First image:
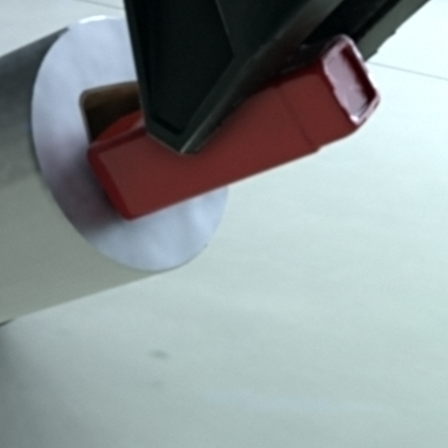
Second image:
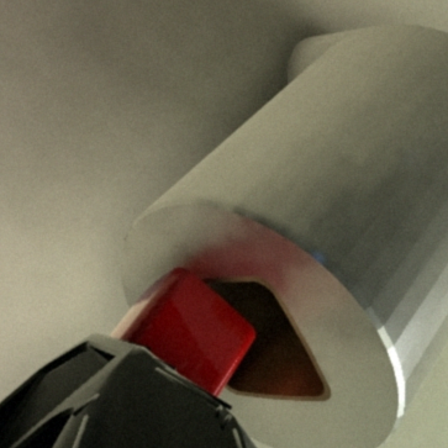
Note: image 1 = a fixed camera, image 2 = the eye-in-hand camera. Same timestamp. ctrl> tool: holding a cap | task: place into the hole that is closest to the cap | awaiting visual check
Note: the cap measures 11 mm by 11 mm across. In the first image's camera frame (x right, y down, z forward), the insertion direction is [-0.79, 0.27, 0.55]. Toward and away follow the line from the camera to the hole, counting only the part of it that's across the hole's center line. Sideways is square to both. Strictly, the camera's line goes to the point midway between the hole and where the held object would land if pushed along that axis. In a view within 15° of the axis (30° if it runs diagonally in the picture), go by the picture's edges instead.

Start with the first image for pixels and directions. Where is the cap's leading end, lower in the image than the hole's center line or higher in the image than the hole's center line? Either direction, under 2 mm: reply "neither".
Lower
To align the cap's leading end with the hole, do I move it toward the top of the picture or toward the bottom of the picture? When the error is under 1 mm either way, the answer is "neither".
Up
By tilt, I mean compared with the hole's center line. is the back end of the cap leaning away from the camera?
yes
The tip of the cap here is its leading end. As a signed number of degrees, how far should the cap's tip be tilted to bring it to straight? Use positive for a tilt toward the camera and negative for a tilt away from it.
-6°
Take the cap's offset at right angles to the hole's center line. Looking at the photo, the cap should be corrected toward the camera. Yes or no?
No
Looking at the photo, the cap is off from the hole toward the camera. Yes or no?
Yes
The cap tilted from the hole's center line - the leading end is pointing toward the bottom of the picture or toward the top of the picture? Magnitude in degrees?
Down, 1°
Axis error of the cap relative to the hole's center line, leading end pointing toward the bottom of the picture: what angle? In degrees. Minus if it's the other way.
+1
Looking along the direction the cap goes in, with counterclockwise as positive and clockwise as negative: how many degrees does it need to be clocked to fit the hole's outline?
-21°
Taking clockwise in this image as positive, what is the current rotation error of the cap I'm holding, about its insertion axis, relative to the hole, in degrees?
-21°
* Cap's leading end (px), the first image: [125, 169]
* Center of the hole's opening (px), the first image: [136, 142]
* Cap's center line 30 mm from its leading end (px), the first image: [317, 94]
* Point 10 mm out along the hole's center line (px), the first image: [191, 121]
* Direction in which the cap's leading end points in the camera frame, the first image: [-0.84, 0.31, 0.45]
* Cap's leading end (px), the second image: [197, 313]
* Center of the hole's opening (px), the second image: [245, 340]
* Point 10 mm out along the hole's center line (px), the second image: [189, 407]
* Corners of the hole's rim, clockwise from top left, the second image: [165, 287], [266, 278], [333, 399], [228, 391]
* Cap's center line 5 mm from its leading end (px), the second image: [172, 349]
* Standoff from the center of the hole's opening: 1.2 mm
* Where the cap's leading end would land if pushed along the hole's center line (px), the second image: [204, 306]
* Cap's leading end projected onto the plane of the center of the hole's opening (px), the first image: [118, 172]
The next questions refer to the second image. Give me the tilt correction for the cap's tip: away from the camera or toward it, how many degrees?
Away from the camera, 2°
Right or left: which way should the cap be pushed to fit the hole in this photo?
It should be pushed to the right.
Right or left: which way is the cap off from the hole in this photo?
It's off to the left.
